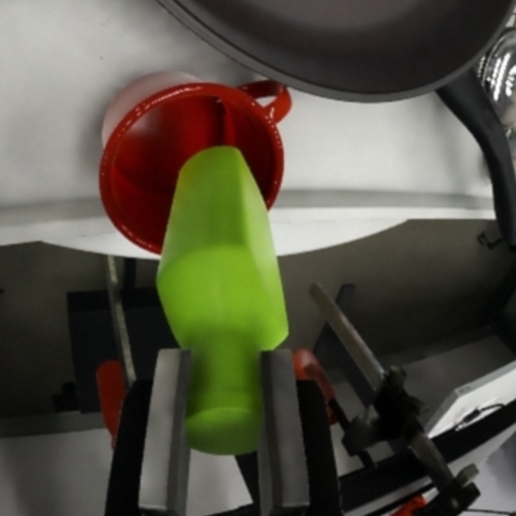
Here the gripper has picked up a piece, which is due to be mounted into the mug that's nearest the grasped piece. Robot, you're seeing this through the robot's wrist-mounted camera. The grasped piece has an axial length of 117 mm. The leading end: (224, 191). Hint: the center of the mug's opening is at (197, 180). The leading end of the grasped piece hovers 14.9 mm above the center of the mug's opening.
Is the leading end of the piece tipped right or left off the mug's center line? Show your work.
Leading end at (224, 191)
50 mm back along its center line: (225, 255)
If it were straight, that would be at (272, 253)
The difference has a component of 44.5 px left
At about 2.76 px/mm, that's 44.5 / 2.76 = 16.1 mm
Its back end leans asin(16.1 / 50) = 19° that way, so its leading end points right
=> Right

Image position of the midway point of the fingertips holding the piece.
(226, 370)

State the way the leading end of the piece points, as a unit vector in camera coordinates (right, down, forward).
[0.03, -0.62, 0.78]

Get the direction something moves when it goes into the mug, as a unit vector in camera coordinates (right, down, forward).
[-0.30, -0.60, 0.74]

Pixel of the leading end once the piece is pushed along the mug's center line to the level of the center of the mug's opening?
(214, 178)
